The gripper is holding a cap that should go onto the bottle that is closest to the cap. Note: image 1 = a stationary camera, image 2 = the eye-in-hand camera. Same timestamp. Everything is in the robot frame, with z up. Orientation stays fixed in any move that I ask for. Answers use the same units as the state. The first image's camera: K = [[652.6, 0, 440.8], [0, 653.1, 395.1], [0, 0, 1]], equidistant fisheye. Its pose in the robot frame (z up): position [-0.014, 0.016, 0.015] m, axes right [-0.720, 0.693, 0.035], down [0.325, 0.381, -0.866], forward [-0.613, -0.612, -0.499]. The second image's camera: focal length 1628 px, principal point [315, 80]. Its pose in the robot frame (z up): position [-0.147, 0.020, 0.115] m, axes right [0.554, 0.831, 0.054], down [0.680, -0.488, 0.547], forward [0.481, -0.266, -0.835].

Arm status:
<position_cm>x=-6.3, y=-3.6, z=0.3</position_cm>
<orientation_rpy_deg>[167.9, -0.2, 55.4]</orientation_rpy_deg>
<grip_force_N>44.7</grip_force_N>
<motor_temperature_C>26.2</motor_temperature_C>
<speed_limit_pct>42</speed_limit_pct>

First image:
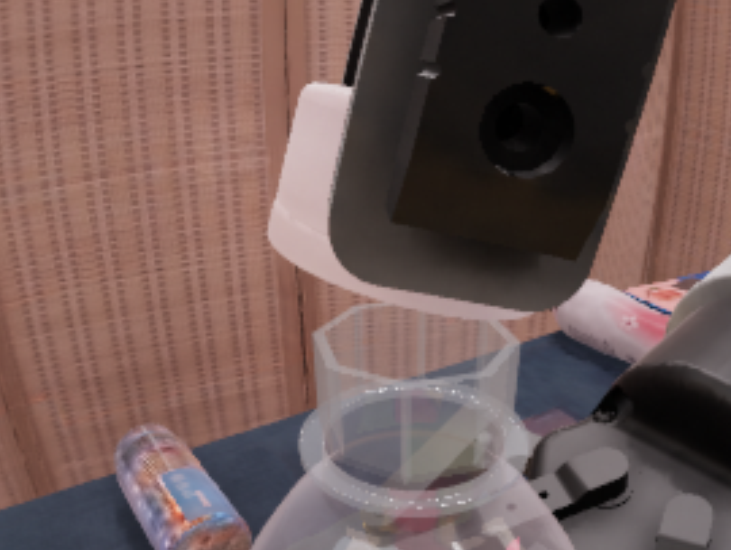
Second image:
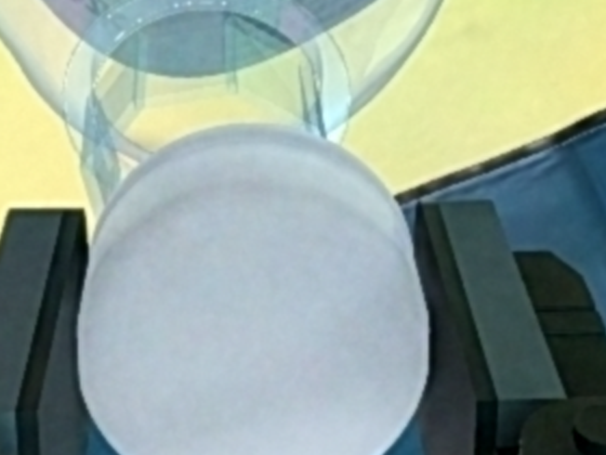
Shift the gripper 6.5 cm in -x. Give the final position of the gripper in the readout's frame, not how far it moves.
x=-12.8, y=-3.6, z=0.3
